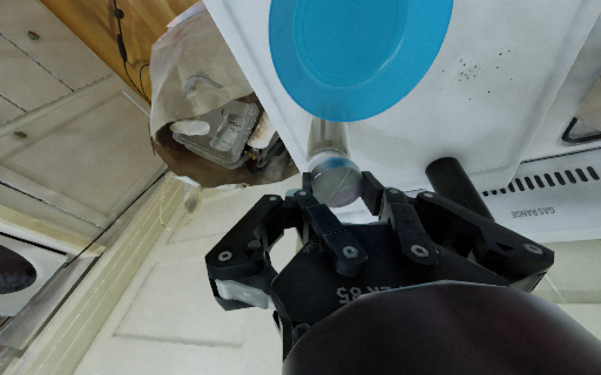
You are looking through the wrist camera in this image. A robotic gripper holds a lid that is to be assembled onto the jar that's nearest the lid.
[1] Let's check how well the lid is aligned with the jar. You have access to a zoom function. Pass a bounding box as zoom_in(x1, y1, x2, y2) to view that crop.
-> zoom_in(280, 120, 400, 240)
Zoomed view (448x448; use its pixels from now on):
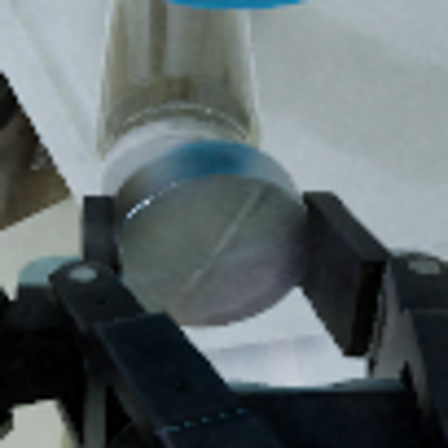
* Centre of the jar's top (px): (177, 194)
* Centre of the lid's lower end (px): (202, 221)
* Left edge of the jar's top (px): (97, 197)
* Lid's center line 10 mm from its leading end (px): (209, 248)
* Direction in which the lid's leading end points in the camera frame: [-0.02, -0.64, 0.77]
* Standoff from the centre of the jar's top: 0.82 cm
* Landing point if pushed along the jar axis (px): (201, 196)
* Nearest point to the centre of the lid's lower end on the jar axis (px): (177, 219)

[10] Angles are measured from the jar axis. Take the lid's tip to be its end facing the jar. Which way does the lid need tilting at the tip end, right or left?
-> Right

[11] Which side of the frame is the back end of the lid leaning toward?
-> Right

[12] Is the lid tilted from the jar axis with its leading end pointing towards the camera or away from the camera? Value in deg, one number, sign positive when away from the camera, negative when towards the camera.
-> 9

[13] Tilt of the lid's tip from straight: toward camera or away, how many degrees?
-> Away, 9°
